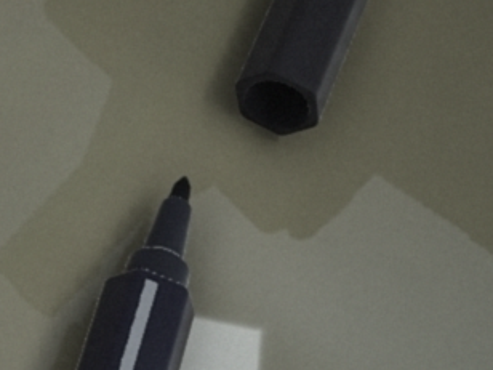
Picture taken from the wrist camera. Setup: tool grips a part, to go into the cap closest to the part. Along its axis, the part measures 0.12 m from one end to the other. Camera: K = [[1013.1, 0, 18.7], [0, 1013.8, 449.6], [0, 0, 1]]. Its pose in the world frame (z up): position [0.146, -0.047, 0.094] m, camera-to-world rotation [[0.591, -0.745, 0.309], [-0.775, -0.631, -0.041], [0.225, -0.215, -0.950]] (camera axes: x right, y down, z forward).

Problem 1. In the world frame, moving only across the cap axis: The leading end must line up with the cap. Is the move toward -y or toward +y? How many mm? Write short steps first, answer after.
Move to the right ≈ 6.8 mm, along [0.22, -0.96, 0.19]
Move further from the camera ≈ 1.4 mm, along [0.04, -0.18, -0.98]
y: 6.8 × -0.96 + 1.4 × -0.18 = -6.8 mm
Answer: 6.8 mm -y
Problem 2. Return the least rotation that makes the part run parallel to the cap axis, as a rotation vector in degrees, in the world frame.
[1, -6, -5]
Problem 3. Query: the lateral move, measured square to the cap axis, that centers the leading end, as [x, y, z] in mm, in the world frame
[1.6, -6.7, -0.1]
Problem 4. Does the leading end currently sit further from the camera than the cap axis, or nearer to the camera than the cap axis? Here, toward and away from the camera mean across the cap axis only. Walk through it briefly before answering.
Leading end at (185, 176), cap at (276, 105)
Gap along the axis ≈ 15.5 mm
Pushed straight in, it lands at (228, 78)
Its miss has a component of 7.5 px nearer to the camera
Scale that way ≈ 5.49 px/mm
Offset = 7.5 / 5.49 = 1.4 mm
Answer: nearer
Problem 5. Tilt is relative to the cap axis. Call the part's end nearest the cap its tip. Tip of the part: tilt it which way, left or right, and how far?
6° to the right
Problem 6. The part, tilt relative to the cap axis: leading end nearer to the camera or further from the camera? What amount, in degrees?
5° further
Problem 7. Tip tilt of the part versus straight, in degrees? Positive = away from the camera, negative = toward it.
+5°
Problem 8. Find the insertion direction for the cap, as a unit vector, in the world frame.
[0.97, 0.23, 0.00]
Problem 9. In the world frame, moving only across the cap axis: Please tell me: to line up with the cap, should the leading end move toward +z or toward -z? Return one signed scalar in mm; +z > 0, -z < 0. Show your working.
Move to the right ≈ 6.8 mm, along [0.22, -0.96, 0.19]
Move further from the camera ≈ 1.4 mm, along [0.04, -0.18, -0.98]
z: 6.8 × 0.19 + 1.4 × -0.98 = -0.1 mm
Answer: -0.1
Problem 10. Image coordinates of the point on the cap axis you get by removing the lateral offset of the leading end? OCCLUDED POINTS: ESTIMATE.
(234, 203)
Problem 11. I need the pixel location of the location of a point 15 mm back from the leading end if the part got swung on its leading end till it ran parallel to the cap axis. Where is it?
(139, 278)
